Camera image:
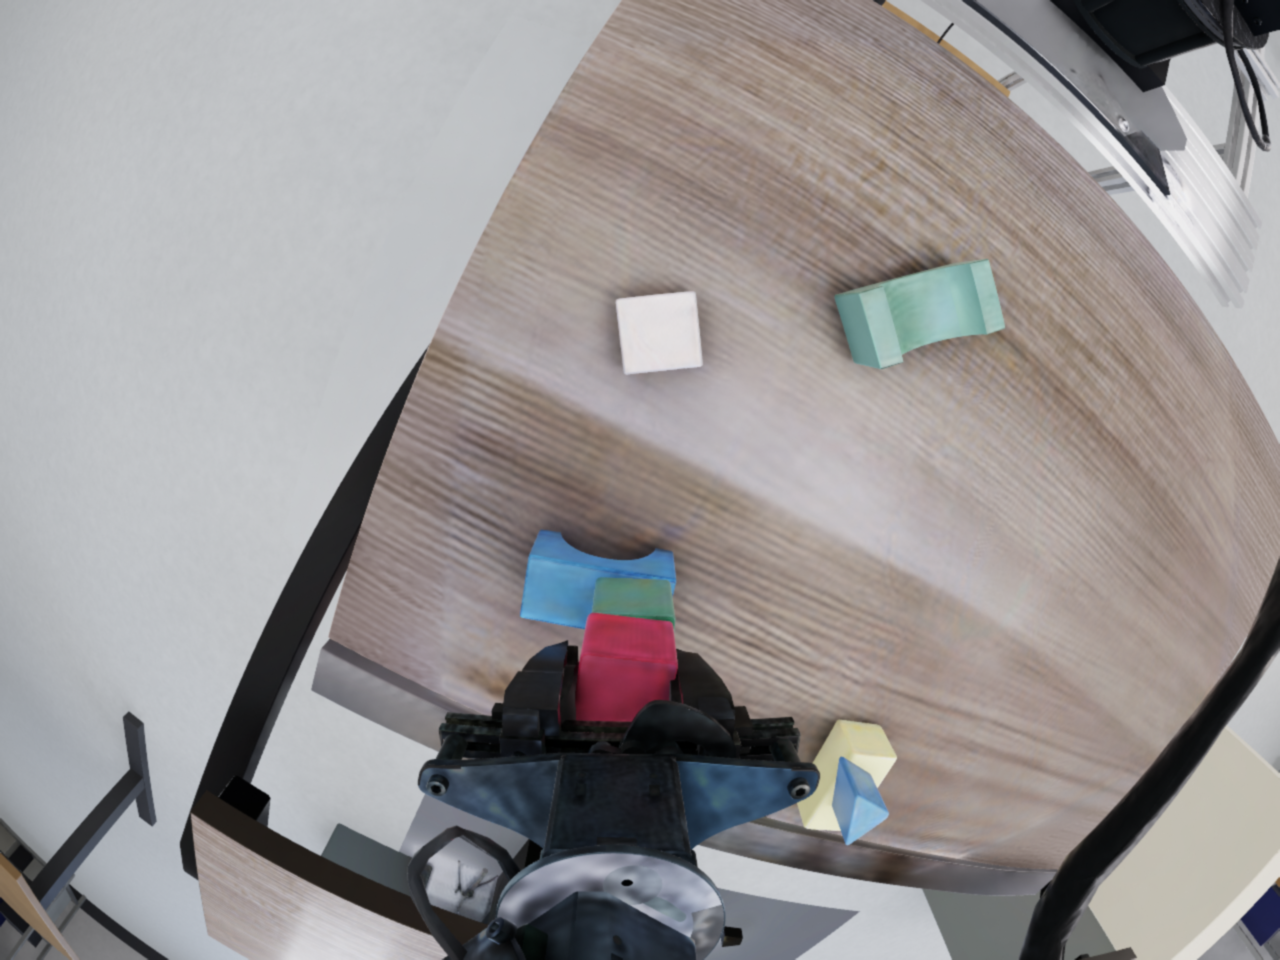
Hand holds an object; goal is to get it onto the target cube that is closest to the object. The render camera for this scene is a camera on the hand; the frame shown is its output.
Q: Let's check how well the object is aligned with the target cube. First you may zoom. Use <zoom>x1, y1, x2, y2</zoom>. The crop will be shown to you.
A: <zoom>520, 570, 690, 740</zoom>
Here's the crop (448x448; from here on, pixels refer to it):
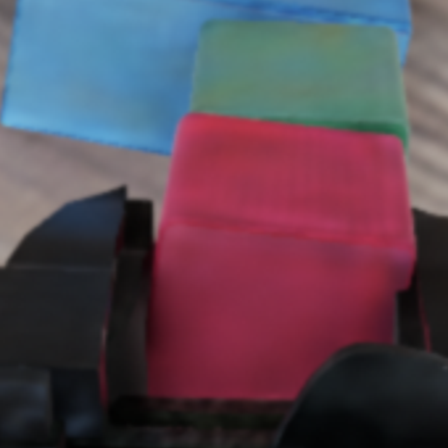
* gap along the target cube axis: 1.6 mm
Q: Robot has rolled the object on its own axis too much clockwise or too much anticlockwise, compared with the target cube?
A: clockwise
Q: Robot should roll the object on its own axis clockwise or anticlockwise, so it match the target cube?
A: anticlockwise
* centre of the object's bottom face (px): x=275, y=219
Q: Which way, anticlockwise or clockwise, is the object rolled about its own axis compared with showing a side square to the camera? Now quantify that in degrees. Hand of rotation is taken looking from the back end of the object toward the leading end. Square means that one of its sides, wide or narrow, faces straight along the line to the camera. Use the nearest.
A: clockwise, 7.5 degrees
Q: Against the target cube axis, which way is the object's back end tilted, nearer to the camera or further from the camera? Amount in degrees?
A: nearer, 3.6 degrees
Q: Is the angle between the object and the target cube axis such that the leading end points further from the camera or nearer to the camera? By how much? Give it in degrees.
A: further, 3.6 degrees
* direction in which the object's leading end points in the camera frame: [-0.02, -0.21, 0.98]
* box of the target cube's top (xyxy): [184, 112, 412, 302]
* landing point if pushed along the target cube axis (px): x=276, y=212
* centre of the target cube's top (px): x=294, y=211
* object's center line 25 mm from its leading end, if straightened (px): x=271, y=330
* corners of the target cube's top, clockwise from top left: x=185, y=112, x=412, y=120, x=397, y=302, x=184, y=294
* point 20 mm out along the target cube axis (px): x=292, y=298
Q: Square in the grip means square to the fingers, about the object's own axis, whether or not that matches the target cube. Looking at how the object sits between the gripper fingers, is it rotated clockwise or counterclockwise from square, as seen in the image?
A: Clockwise
